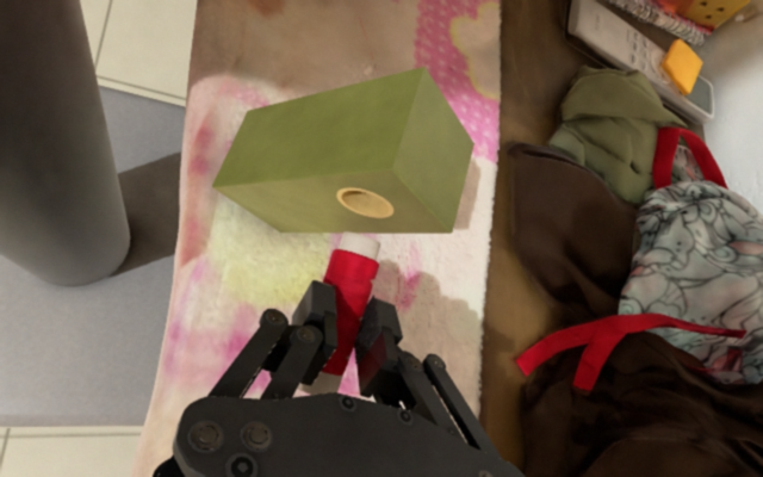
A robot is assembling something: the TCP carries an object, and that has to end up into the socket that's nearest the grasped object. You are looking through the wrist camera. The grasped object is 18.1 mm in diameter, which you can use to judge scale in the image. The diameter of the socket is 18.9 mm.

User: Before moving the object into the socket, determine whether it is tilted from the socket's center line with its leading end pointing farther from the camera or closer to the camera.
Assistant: Closer

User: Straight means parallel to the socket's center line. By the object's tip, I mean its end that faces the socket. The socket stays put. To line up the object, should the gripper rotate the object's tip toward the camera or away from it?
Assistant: Rotate the tip 11° away from the camera.

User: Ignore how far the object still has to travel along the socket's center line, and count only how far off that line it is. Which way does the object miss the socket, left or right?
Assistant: right

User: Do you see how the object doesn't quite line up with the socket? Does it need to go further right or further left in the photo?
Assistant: It needs to go further left.

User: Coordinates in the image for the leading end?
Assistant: (362, 238)

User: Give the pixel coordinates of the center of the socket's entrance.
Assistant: (365, 203)

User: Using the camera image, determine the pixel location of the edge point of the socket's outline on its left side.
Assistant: (341, 195)

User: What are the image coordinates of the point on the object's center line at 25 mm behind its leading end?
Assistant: (341, 302)

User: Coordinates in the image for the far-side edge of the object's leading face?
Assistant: (361, 240)

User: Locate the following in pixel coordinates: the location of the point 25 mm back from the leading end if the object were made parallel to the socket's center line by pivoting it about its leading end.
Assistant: (342, 301)

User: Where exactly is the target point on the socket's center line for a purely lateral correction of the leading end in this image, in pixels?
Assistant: (354, 234)

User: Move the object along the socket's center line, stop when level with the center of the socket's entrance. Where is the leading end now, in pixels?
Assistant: (372, 207)
